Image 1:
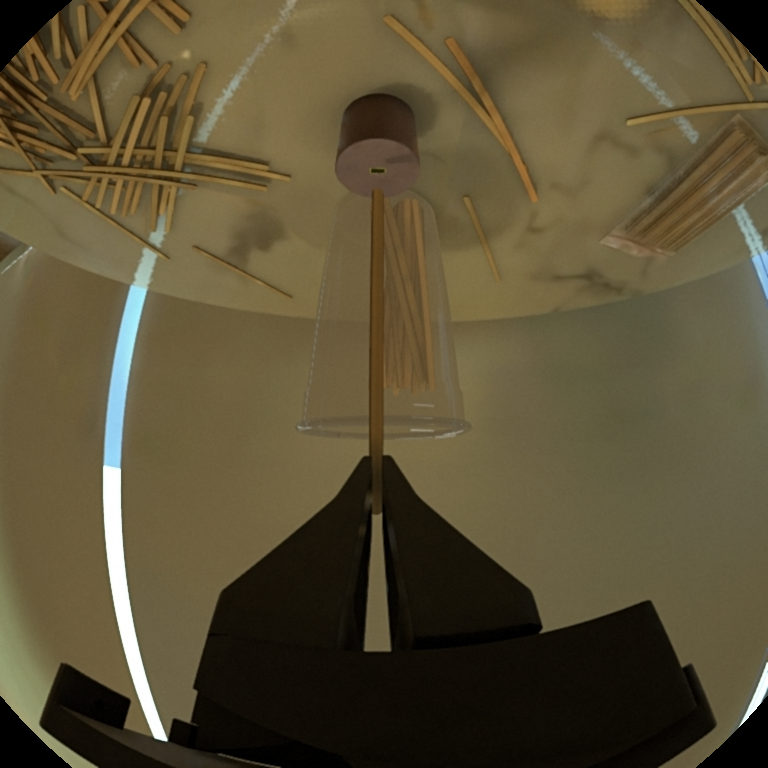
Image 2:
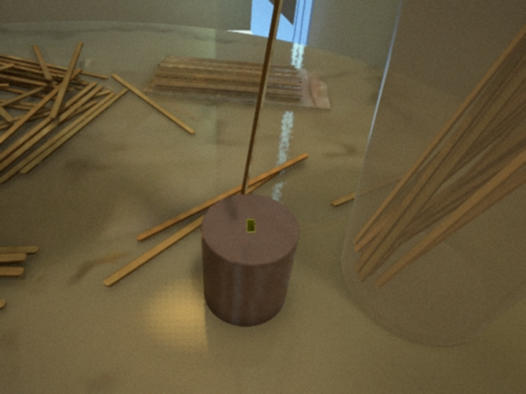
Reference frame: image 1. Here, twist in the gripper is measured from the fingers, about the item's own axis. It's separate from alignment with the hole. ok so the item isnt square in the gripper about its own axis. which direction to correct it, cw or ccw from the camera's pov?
ccw

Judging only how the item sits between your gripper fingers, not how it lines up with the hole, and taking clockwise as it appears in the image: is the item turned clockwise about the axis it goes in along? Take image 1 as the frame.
Yes

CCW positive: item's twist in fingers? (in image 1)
-19.3°

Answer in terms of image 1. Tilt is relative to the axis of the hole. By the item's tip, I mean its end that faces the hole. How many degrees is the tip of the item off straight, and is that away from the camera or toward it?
5.2°, toward the camera

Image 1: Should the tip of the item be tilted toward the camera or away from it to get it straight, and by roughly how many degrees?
Away from the camera, 5.2°

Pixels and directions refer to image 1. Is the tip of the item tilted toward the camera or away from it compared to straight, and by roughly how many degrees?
Toward the camera, 5.2°

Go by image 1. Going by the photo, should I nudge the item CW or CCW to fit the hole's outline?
Nudge it 17.7° CCW.

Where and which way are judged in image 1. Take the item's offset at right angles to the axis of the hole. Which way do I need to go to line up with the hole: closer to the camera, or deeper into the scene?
Deeper into the scene.

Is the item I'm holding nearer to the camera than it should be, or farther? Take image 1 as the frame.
It's nearer than it should be.
